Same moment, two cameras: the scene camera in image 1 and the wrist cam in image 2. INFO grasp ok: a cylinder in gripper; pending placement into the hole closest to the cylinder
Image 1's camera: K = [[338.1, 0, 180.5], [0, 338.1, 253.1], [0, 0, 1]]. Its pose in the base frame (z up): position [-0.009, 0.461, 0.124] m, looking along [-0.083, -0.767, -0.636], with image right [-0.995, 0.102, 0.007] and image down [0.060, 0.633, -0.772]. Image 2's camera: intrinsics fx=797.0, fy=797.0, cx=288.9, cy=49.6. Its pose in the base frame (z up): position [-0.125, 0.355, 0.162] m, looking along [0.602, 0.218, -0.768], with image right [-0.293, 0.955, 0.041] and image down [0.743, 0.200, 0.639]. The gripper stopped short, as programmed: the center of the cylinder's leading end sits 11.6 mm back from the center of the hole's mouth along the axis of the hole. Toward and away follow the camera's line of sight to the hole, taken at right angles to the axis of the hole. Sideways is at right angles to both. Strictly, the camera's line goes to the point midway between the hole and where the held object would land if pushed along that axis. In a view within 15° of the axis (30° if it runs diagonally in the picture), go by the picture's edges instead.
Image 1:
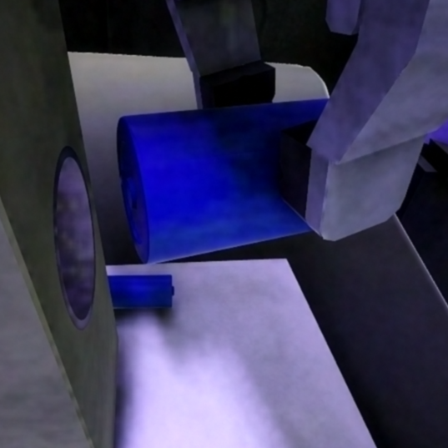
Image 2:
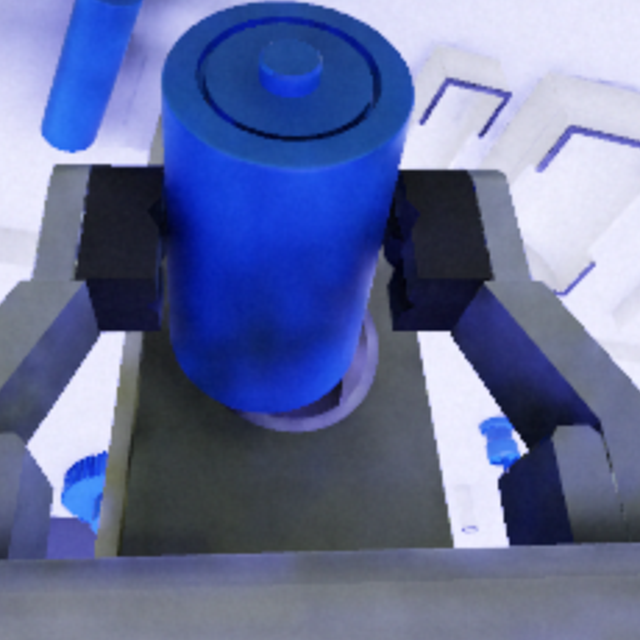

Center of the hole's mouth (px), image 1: [79, 239]
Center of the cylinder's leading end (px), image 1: [129, 194]
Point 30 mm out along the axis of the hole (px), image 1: [211, 232]
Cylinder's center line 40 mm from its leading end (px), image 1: [280, 172]
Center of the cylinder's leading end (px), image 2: [264, 322]
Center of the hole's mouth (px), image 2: [281, 326]
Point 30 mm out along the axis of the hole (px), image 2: [332, 231]
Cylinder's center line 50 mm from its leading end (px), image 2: [285, 116]
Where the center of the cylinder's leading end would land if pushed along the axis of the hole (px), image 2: [247, 356]
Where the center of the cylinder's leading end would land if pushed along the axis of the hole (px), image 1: [77, 197]
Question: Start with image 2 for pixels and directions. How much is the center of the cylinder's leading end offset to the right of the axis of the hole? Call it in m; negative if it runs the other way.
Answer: -0.0030
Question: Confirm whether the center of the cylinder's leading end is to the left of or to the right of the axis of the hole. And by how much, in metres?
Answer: Left, 0.0030 m
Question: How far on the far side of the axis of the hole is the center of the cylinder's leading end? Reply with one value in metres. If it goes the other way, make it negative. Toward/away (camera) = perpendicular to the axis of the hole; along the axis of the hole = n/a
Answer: -0.0093
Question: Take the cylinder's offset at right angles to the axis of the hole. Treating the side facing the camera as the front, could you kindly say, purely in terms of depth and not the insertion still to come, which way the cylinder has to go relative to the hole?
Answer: Toward the back
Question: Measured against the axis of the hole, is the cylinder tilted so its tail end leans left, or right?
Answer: Left
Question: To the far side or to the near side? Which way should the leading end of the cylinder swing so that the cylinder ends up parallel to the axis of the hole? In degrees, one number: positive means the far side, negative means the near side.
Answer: -5
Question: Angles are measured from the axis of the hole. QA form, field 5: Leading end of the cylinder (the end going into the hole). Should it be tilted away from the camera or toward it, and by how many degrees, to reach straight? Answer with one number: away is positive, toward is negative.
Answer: -5°
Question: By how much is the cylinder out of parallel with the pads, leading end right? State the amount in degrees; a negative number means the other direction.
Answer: 0
